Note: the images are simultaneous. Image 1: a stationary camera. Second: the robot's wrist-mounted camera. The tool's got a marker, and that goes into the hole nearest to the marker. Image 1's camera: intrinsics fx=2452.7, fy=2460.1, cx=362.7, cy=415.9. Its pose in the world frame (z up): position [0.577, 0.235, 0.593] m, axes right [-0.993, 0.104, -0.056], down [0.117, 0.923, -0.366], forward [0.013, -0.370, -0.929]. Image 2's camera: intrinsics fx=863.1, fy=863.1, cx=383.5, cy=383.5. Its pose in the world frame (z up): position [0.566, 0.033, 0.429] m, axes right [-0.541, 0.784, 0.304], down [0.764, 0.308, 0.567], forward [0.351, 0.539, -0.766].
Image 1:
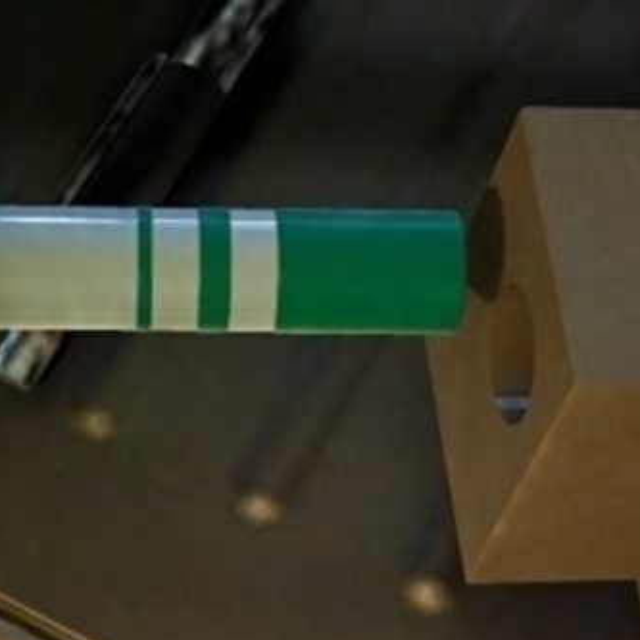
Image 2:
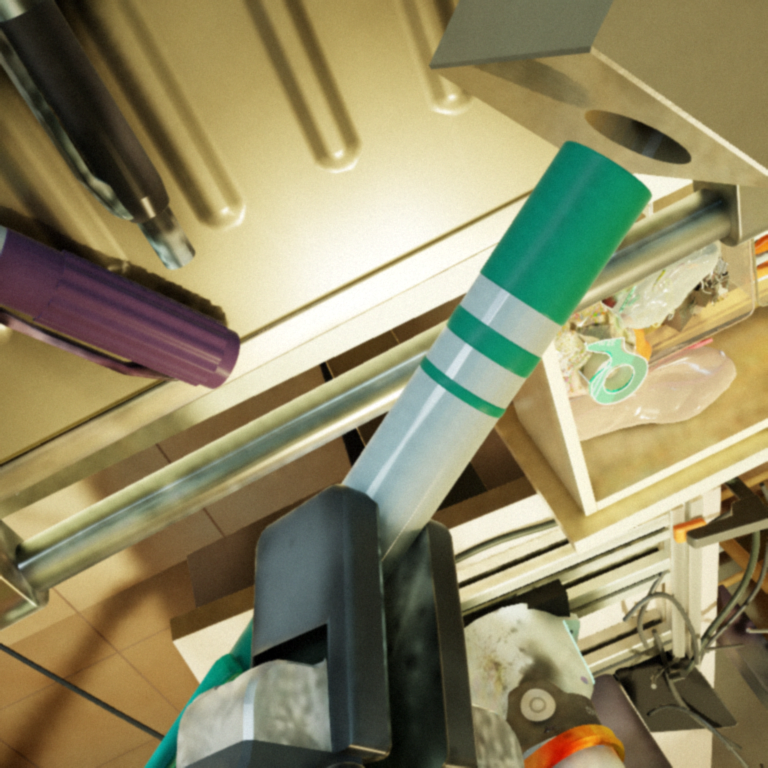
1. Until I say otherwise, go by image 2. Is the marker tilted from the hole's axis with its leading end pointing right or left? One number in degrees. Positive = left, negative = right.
-7
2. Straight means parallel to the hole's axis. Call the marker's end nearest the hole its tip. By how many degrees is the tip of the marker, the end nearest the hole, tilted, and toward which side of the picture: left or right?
7° to the right
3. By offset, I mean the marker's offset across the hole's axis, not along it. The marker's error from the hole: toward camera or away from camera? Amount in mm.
Toward camera, 9.9 mm.
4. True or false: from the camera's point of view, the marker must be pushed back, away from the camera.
True
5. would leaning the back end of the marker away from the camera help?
no
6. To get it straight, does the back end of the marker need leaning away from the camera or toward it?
Toward the camera
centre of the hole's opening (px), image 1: (512, 354)
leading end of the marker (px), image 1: (457, 272)
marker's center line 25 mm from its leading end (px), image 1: (246, 270)
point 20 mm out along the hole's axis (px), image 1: (351, 354)
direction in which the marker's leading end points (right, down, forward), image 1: [0.99, 0.01, 0.11]
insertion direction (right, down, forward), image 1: [0.97, -0.01, 0.25]
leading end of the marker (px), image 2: (609, 168)
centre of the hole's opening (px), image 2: (636, 137)
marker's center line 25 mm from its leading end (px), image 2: (508, 317)
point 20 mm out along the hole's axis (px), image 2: (575, 259)
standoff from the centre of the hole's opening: 7.8 mm
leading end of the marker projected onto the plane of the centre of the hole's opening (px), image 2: (635, 116)
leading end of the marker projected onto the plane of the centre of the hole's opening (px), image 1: (519, 273)
